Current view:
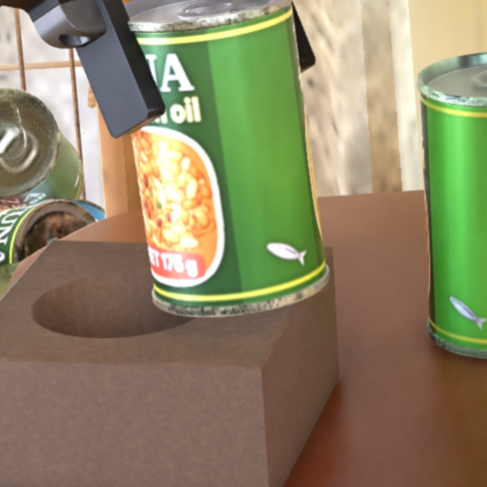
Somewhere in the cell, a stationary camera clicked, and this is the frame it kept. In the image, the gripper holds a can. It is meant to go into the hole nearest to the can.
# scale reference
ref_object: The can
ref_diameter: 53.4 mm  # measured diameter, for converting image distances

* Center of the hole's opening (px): [120, 304]
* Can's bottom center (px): [241, 289]
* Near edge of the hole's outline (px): [121, 337]
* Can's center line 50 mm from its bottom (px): [218, 127]
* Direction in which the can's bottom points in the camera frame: [0.13, 0.95, 0.28]
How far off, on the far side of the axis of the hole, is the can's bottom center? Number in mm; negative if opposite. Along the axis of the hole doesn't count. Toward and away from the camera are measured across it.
-5.2
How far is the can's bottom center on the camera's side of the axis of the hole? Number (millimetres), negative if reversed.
+5.2
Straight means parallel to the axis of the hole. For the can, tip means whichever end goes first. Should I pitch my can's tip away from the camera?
Yes.
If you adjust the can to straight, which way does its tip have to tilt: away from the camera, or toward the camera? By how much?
Away from the camera, 4 degrees
